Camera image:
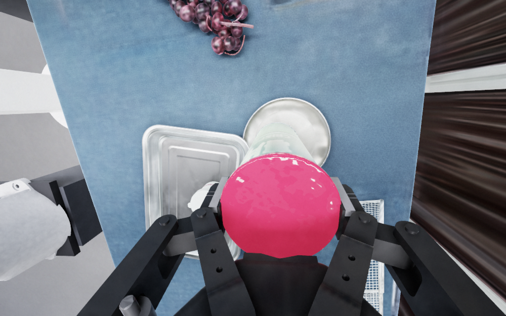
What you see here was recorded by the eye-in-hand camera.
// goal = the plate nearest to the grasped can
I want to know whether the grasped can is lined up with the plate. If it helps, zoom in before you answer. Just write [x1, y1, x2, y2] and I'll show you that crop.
[160, 80, 380, 300]
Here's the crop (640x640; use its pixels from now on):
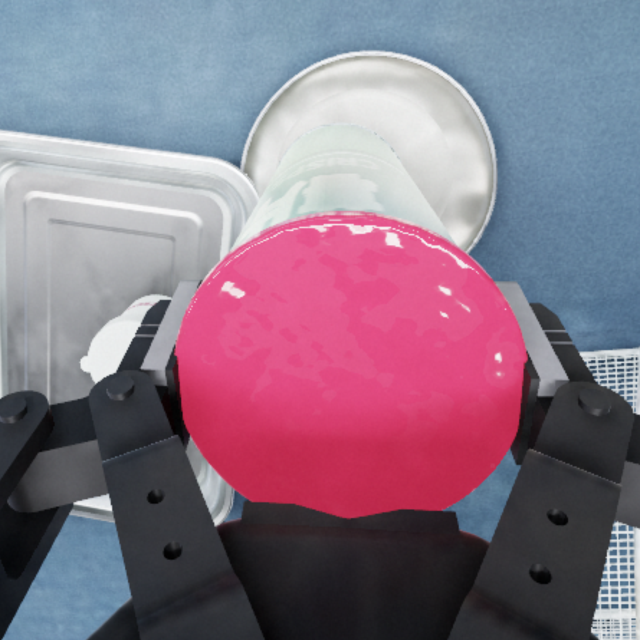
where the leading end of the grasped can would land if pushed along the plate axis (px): (339, 184)
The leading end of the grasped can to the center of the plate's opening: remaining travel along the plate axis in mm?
Unclear when looking along the axis: probably 0 to 14 mm. A side view would help.
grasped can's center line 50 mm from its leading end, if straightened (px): (339, 210)
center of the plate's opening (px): (366, 184)
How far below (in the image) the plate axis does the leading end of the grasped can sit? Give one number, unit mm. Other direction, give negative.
0.7
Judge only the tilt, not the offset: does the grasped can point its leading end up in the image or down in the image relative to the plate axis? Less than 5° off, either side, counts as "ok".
ok
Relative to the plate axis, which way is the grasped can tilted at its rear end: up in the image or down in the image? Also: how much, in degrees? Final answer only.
0°
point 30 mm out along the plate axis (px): (368, 195)
